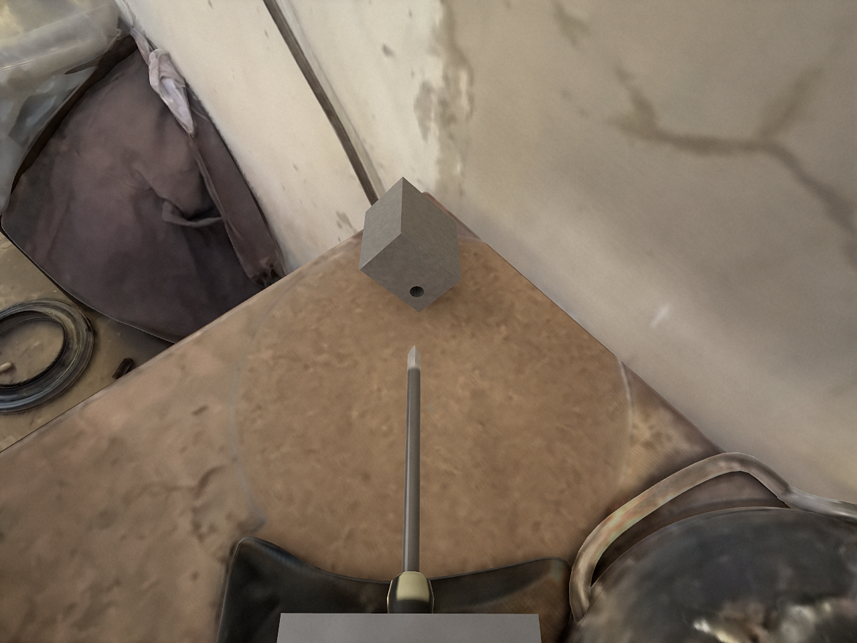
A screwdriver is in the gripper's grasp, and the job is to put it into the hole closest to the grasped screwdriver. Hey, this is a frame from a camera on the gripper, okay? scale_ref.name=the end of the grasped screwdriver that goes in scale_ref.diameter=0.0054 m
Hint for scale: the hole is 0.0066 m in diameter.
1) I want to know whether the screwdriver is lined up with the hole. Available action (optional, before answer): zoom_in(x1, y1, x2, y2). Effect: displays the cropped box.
zoom_in(350, 250, 500, 400)
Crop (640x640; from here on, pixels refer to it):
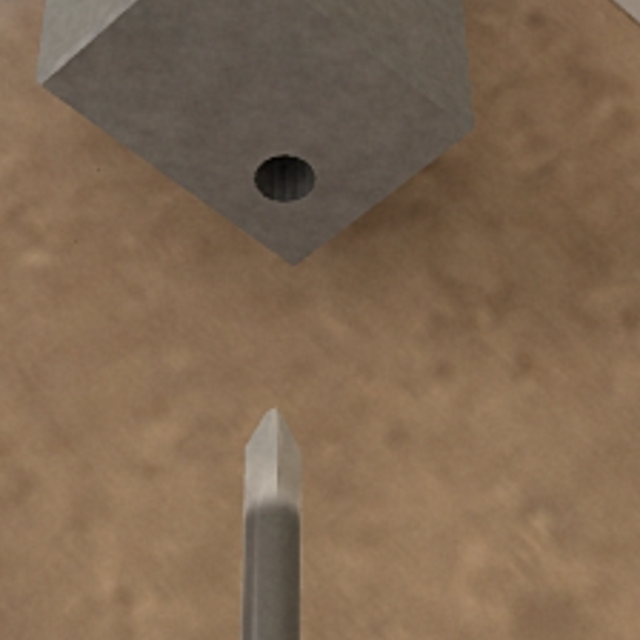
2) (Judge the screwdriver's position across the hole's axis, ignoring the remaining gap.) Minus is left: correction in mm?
1.0 mm
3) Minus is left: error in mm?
-1.0 mm
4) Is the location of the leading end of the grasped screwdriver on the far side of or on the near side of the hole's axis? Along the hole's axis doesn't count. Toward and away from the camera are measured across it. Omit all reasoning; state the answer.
far side
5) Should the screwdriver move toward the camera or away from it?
toward
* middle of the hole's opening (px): (284, 178)
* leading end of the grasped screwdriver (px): (274, 411)
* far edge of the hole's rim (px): (284, 202)
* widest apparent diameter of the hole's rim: 62 px
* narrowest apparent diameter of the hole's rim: 47 px
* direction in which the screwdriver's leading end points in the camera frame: [-0.01, -0.71, 0.71]
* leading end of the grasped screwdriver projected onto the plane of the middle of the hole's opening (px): (275, 191)
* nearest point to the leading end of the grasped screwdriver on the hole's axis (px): (284, 398)
